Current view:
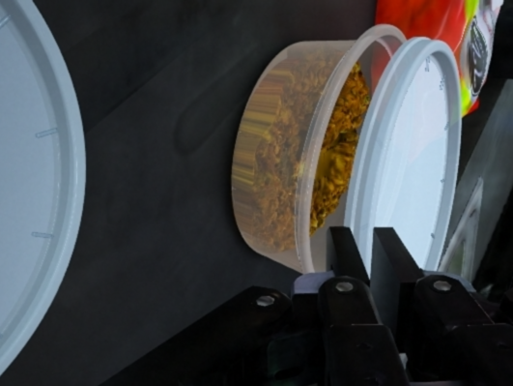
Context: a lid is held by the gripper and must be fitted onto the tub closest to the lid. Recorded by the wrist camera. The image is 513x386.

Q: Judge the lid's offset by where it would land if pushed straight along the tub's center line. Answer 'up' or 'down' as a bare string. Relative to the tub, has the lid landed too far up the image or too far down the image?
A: down

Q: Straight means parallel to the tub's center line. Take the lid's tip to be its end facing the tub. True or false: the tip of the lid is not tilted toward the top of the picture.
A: True

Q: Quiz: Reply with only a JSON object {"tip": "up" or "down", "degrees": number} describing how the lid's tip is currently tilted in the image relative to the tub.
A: {"tip": "down", "degrees": 5}

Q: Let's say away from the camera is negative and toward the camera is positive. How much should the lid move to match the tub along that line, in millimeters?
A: -14 mm
